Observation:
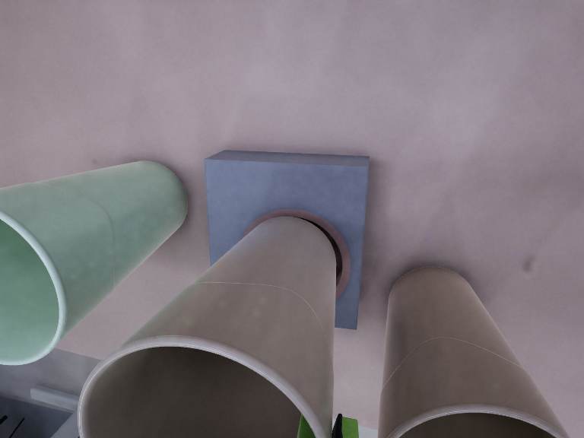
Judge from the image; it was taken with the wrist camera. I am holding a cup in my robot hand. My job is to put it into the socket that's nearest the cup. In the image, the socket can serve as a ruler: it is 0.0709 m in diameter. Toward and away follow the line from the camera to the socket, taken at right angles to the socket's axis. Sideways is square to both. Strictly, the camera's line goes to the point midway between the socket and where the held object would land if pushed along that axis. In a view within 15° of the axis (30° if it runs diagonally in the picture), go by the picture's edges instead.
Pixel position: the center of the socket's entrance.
[293, 263]

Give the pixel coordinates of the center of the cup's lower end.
[289, 260]

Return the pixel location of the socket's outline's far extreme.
[275, 301]

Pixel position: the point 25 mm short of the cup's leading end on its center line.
[281, 276]

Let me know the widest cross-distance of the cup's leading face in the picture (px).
94

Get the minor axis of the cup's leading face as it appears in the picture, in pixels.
84

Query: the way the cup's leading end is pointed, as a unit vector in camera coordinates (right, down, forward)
[0.19, -0.31, 0.93]

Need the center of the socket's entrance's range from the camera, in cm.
29.0 cm

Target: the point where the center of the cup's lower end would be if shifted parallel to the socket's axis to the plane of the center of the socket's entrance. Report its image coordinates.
[290, 257]

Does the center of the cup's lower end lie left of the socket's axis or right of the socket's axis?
left

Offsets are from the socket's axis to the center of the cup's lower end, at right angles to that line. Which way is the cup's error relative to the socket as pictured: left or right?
Left

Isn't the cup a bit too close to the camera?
Yes

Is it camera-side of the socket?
Yes.
